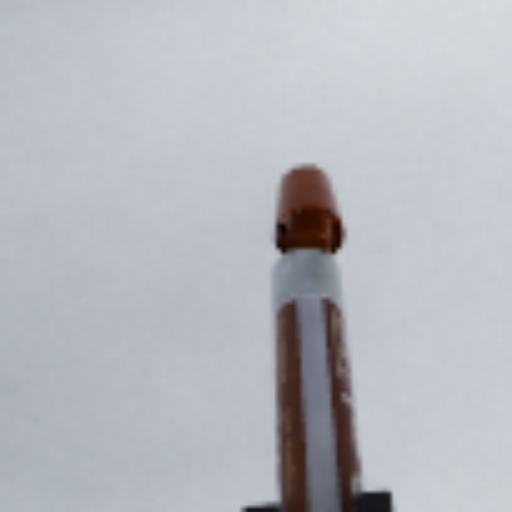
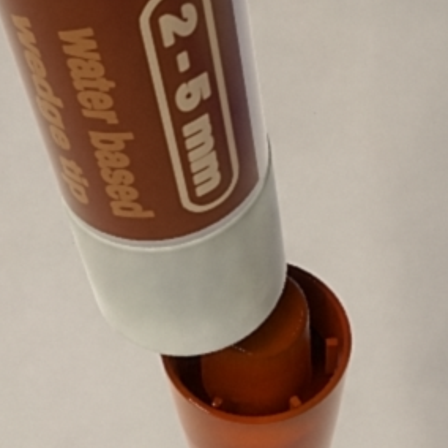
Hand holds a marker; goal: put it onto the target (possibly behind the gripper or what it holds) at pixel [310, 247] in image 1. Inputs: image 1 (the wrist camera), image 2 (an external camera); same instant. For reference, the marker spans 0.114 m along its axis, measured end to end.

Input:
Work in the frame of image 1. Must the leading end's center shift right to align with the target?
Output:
Yes

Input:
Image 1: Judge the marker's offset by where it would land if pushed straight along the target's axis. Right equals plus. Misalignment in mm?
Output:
-2 mm

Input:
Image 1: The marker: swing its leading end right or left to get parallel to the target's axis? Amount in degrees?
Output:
1° left

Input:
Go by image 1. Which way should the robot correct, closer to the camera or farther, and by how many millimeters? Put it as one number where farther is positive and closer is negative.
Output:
-6 mm

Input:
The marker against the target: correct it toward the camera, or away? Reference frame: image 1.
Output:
toward the camera

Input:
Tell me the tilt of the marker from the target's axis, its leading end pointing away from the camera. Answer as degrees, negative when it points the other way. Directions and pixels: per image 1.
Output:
-4

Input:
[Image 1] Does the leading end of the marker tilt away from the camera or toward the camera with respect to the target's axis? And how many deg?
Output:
4° toward
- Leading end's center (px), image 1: [306, 274]
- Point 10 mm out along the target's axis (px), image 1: [312, 272]
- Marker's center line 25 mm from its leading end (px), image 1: [311, 346]
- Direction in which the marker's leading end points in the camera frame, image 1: [-0.08, -0.66, 0.74]
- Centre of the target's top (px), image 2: [253, 307]
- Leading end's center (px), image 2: [189, 273]
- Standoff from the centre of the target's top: 3 mm
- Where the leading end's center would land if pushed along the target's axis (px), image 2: [191, 293]
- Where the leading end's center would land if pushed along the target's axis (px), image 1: [305, 266]

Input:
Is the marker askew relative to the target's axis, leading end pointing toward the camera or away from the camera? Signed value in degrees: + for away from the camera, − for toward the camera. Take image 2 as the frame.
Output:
-1

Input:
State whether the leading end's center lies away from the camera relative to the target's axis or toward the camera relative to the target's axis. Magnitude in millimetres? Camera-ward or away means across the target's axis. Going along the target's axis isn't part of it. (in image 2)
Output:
2 mm away

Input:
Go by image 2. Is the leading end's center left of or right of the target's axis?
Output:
Left

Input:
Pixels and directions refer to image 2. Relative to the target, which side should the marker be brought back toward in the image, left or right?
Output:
Right

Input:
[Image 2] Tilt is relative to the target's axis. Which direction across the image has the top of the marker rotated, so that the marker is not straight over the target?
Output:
Left

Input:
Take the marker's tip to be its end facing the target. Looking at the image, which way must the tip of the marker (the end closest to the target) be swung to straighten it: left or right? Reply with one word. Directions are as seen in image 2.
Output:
left
